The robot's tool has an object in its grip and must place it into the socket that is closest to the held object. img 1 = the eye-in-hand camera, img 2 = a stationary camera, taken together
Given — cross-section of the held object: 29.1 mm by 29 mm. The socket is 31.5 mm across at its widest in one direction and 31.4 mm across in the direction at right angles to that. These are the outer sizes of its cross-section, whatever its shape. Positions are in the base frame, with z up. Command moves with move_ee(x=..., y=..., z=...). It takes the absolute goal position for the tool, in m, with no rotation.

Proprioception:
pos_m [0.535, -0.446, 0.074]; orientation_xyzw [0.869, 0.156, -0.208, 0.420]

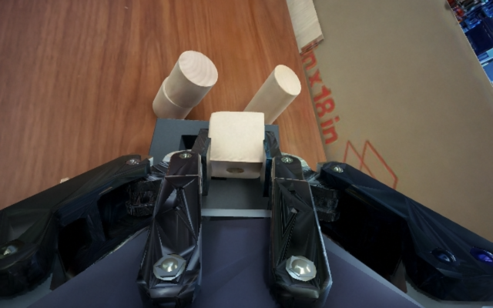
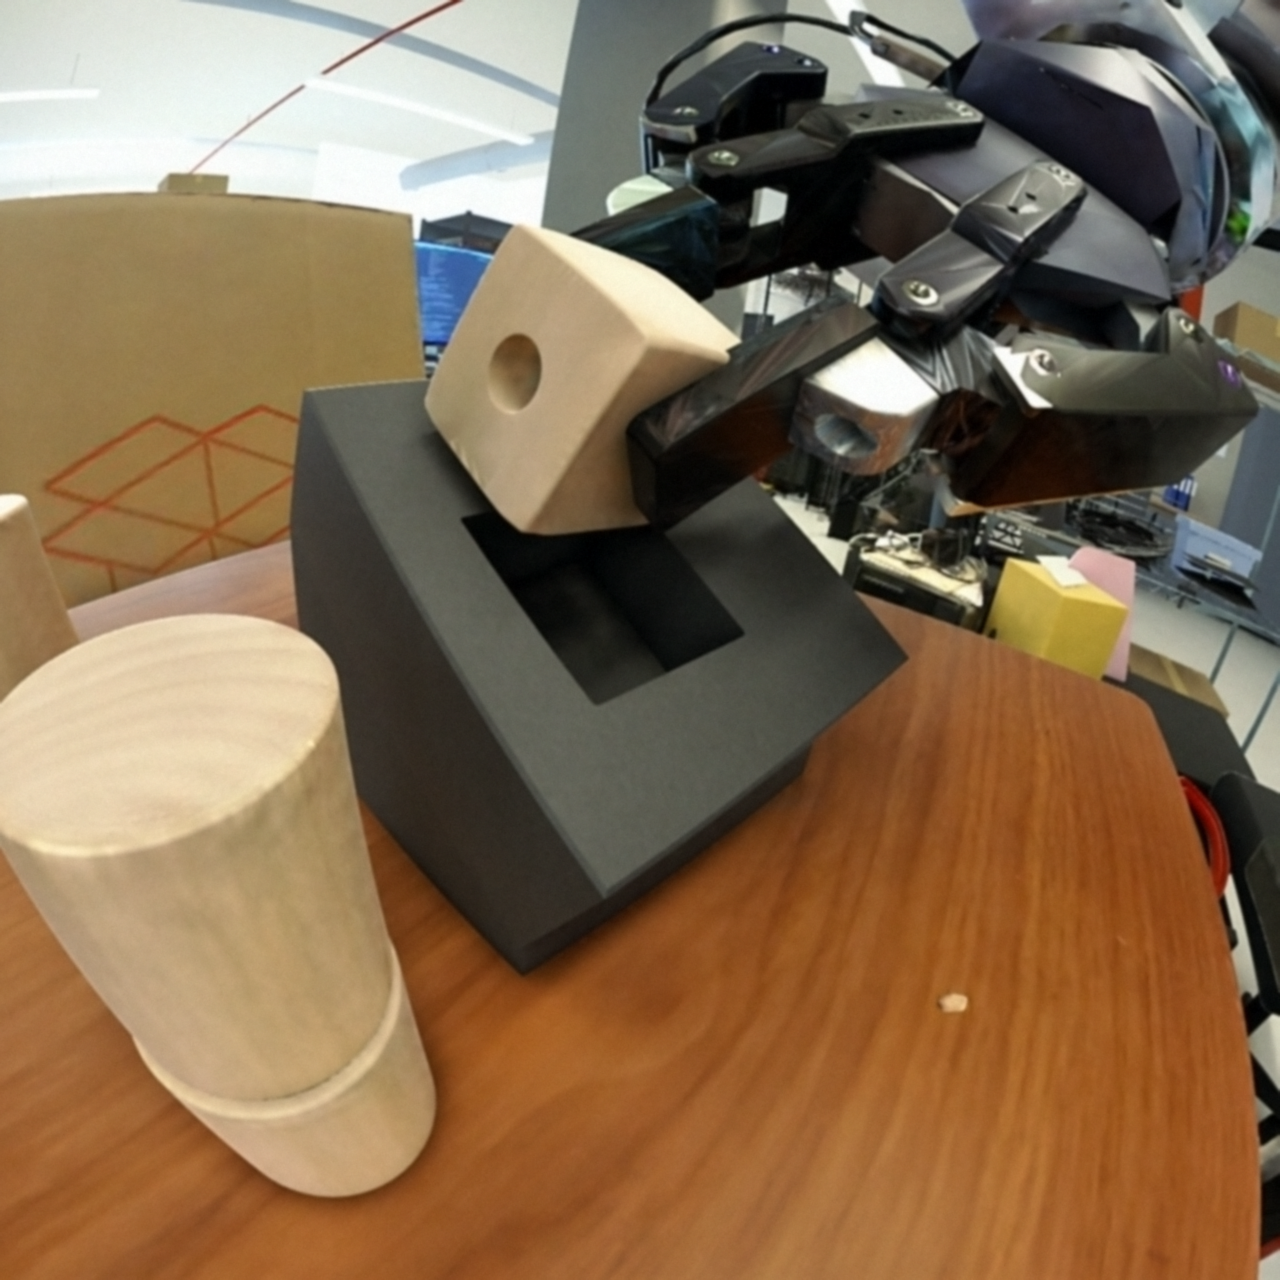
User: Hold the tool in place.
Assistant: move_ee(x=0.535, y=-0.446, z=0.074)
